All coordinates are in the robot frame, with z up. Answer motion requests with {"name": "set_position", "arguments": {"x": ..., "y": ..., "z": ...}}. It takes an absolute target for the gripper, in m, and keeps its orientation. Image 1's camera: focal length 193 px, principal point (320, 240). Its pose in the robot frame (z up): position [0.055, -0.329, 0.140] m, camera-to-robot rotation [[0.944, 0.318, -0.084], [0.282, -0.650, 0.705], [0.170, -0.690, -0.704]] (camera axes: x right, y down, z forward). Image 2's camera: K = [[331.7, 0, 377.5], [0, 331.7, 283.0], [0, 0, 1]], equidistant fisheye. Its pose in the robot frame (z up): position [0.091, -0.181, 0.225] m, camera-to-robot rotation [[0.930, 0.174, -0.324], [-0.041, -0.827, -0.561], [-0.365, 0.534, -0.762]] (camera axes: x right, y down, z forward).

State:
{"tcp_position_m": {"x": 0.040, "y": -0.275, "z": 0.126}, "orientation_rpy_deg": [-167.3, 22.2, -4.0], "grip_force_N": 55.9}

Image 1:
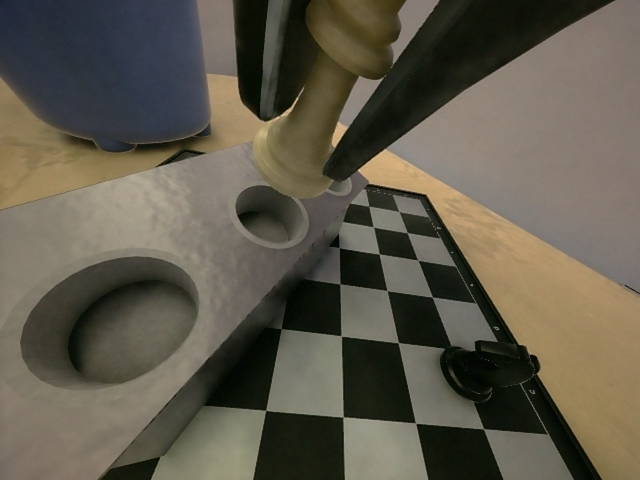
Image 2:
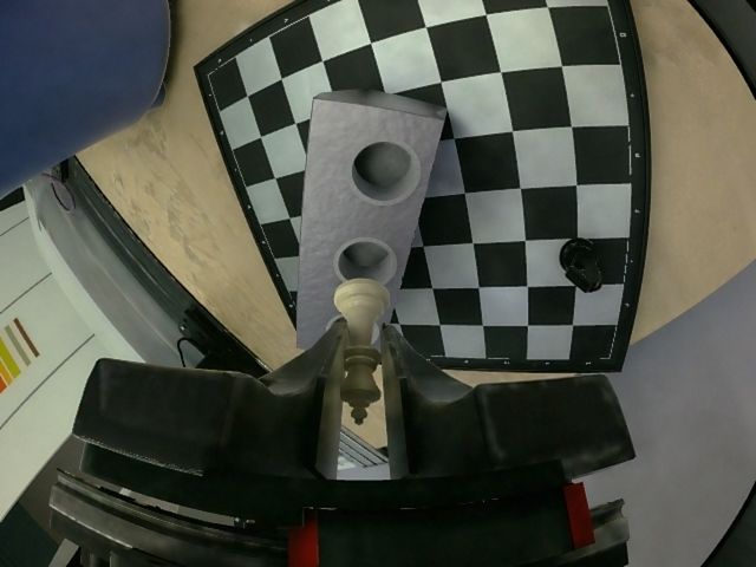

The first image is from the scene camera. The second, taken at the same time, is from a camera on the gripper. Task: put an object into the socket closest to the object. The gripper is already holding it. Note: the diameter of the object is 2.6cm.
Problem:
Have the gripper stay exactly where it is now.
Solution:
{"name": "set_position", "arguments": {"x": 0.040, "y": -0.275, "z": 0.126}}
